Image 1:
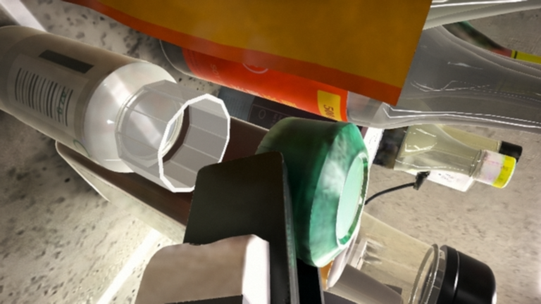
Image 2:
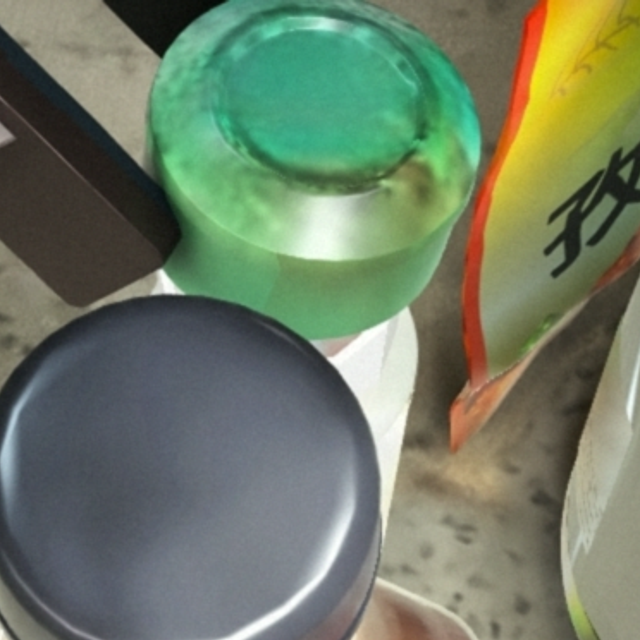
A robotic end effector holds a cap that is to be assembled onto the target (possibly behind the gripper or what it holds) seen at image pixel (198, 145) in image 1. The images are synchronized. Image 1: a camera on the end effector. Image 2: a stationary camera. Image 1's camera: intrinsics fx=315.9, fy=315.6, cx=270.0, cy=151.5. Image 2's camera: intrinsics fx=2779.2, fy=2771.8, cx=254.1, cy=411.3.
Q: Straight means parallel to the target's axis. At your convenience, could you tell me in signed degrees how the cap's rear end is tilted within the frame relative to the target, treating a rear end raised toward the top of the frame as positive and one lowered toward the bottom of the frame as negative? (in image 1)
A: +8°

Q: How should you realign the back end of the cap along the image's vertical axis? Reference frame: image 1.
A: Tilt it down

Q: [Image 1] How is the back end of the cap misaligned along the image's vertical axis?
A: Tilted up

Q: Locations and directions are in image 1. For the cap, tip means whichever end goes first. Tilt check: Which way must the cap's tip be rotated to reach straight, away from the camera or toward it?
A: The tip must be rotated 7° toward the camera.

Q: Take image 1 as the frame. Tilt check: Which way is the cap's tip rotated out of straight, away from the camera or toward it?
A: The tip is rotated 7° away from the camera.

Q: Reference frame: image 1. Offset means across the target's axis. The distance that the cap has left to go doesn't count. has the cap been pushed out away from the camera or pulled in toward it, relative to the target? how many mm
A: pushed out away from the camera, 6.5 mm
